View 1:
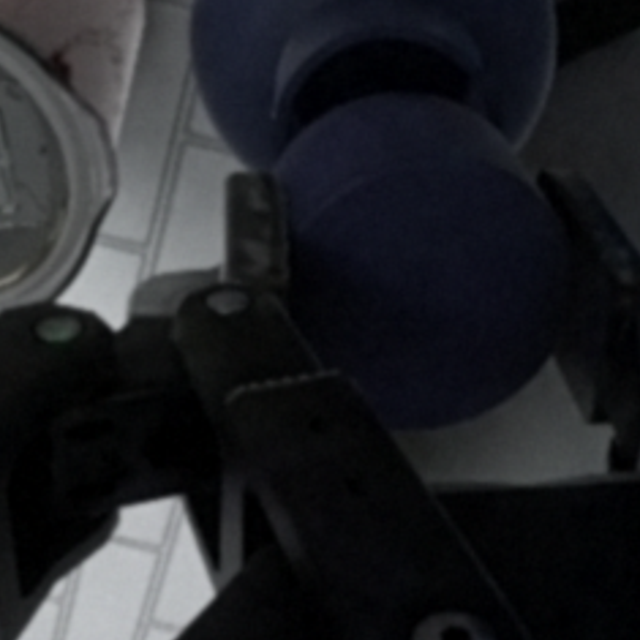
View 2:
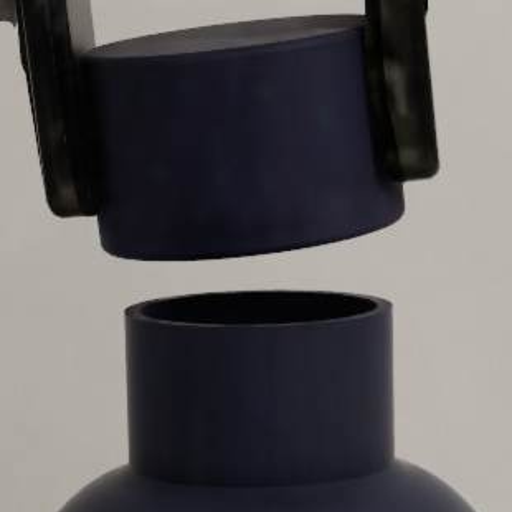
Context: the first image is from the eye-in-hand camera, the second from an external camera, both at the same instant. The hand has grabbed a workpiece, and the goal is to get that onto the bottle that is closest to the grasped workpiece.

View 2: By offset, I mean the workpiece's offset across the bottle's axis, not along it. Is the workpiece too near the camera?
No

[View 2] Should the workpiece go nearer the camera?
Yes

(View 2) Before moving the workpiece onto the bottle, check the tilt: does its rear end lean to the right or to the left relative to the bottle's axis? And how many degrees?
left, 5 degrees

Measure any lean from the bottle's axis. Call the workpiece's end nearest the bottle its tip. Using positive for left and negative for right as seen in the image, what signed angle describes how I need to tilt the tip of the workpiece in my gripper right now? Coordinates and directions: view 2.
5°

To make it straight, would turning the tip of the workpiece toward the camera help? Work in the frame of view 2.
Yes

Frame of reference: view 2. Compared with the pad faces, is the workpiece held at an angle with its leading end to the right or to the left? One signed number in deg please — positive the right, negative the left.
0
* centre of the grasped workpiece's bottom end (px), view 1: [394, 220]
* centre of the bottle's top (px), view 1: [387, 136]
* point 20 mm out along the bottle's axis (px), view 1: [395, 191]
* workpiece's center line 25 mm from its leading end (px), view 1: [422, 297]
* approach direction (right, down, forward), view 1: [0.11, -0.38, 0.92]
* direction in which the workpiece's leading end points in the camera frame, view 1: [0.02, -0.33, 0.94]
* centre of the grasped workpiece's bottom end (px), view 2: [253, 233]
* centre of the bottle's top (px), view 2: [258, 307]
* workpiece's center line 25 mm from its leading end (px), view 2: [232, 52]
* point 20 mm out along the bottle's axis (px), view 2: [254, 159]
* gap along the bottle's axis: 9 mm
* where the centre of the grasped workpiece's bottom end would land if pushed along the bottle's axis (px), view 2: [254, 297]
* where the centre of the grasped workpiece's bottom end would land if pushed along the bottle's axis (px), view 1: [391, 195]
